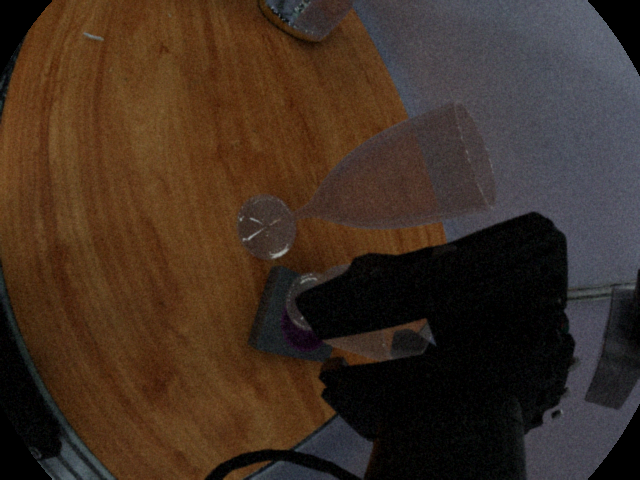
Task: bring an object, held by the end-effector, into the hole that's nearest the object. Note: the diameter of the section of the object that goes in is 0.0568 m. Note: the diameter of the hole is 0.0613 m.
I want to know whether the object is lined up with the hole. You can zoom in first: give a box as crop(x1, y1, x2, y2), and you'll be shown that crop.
crop(230, 230, 400, 400)
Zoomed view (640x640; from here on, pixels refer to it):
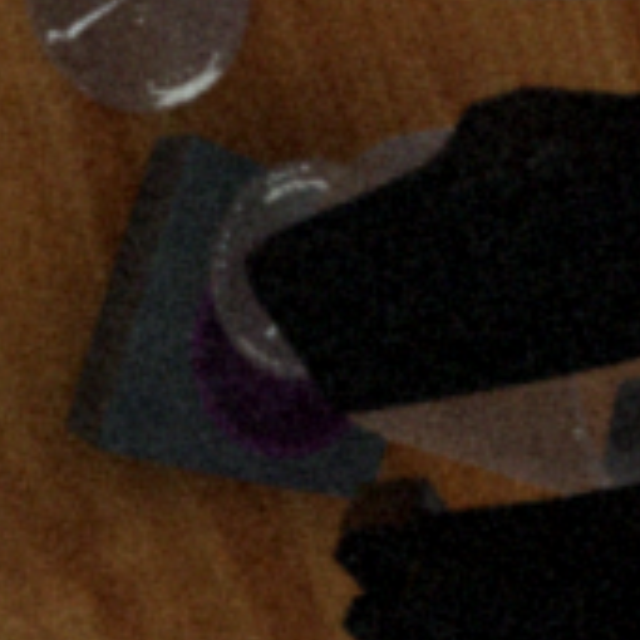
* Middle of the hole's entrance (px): [299, 341]
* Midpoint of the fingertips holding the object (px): [623, 252]
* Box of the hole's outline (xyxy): [202, 232, 383, 447]
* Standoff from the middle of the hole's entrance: 15.1 mm
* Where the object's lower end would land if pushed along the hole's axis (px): [272, 264]
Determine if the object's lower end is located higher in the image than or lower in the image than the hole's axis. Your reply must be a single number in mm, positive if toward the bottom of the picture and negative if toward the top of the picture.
-19.5
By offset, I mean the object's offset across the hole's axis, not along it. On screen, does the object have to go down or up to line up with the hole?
Down
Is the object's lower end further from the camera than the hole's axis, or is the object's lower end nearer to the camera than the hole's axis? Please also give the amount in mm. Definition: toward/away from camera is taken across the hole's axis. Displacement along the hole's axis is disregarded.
13.7 mm nearer
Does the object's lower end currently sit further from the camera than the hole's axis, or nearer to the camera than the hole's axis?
Nearer
